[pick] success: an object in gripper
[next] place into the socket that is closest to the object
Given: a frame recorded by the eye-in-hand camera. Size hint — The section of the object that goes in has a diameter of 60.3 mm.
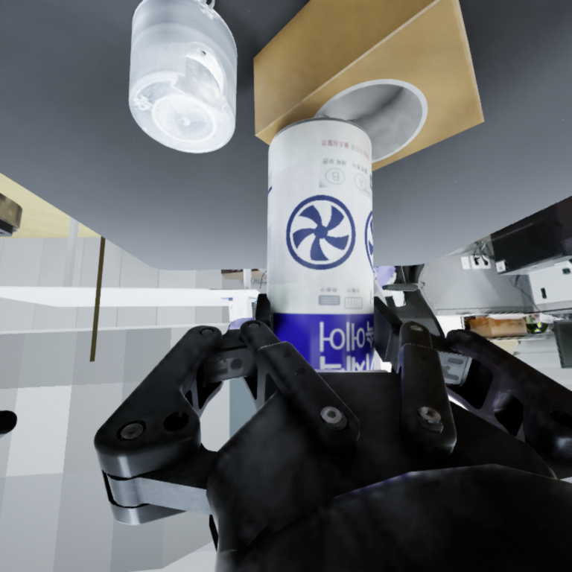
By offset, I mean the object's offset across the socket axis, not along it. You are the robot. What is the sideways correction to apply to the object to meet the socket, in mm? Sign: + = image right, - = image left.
+27.4 mm
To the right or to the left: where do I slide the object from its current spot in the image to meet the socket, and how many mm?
To the right, 27.4 mm
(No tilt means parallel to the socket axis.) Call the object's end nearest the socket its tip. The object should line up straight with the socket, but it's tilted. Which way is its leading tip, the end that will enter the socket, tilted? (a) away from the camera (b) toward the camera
b
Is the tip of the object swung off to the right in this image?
Yes.
